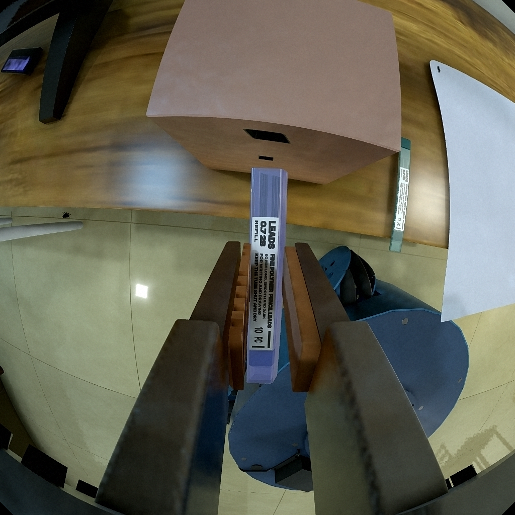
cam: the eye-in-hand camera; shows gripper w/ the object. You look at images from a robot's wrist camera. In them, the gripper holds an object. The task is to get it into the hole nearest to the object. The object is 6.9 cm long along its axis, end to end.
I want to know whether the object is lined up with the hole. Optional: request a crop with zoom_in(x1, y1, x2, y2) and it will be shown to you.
zoom_in(110, 80, 360, 330)
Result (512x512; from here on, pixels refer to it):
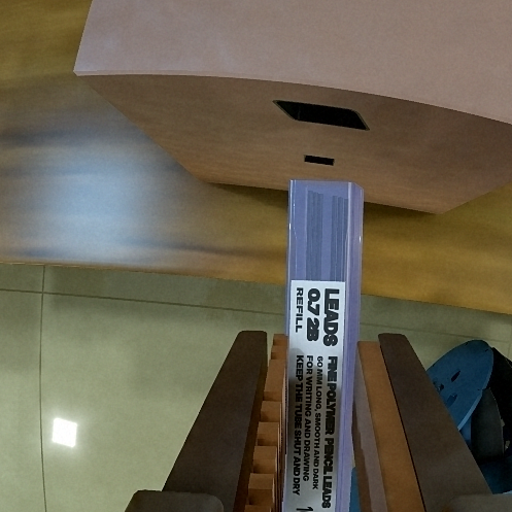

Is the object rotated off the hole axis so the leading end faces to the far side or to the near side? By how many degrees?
Far side, 0.6 degrees

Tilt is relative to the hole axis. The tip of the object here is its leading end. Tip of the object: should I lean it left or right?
Right.

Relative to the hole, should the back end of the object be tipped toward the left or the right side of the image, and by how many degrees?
Toward the left side, 6.1 degrees

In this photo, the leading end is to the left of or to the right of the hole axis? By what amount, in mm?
Right, 1.9 mm

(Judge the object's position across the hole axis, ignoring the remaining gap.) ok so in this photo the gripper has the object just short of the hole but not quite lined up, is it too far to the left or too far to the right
too far to the right

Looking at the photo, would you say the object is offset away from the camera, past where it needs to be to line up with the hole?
No

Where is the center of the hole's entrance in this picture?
[323, 115]

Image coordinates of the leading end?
[327, 183]

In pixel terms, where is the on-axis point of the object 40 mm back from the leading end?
[318, 459]

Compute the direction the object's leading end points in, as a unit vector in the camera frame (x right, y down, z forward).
[0.03, -0.99, -0.16]

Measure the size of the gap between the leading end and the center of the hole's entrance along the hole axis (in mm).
10.8 mm

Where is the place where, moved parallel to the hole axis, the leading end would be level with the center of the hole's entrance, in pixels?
[337, 112]

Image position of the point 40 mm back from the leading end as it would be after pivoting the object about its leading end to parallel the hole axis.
[289, 456]

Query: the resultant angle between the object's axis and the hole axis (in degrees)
6.1 degrees
